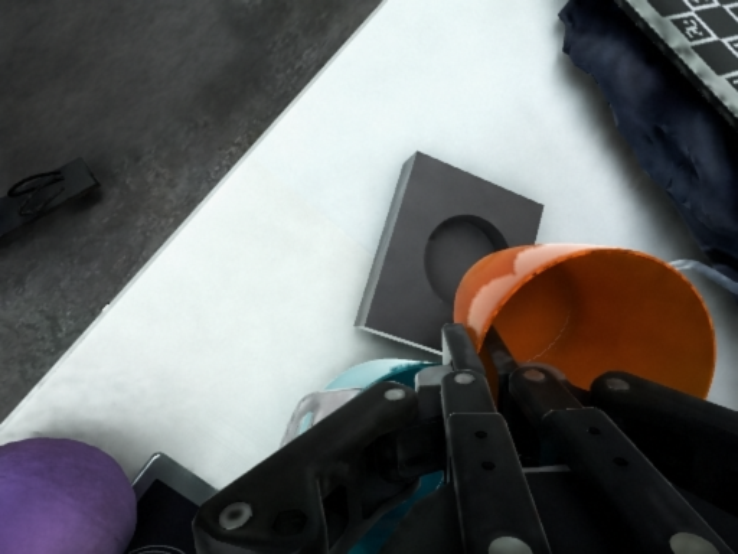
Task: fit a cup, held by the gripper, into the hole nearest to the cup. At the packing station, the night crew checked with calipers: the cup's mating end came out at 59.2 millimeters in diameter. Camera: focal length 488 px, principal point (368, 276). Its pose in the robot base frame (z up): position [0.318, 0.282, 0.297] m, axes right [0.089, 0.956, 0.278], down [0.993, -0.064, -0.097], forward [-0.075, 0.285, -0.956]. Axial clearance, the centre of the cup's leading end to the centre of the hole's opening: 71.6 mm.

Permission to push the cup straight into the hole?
Not yet. Swing the cup's rear end 16° toward the top of the picture and 15° further from the camera, pivoting on its leading end. Shift the cup 2.52 cm toward the top of the picture and 2.33 cm further from the camera. Then guide it straight in.
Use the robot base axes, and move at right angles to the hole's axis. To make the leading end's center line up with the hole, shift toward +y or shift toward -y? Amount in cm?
+y, 2.09 cm
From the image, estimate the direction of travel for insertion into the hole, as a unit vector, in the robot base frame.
[0.00, 0.00, -1.00]
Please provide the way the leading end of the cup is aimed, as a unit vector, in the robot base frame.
[-0.29, 0.23, -0.93]
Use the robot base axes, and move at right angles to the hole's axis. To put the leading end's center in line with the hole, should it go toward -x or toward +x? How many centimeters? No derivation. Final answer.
-x, 2.72 cm
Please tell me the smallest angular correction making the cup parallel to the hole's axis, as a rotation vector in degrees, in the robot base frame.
[-13, -17, 0]
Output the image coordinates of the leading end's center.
(508, 303)
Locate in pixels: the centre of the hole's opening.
(469, 262)
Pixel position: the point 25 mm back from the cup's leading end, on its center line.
(529, 320)
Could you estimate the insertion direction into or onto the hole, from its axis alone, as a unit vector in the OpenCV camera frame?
[-0.28, 0.10, 0.96]
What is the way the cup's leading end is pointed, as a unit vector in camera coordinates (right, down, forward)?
[-0.07, -0.22, 0.97]
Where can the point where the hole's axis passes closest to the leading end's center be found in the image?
(539, 243)
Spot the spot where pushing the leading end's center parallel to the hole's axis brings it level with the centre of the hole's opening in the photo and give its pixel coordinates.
(442, 309)
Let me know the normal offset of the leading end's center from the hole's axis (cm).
3.43 cm
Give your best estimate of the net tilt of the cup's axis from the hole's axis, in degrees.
22°
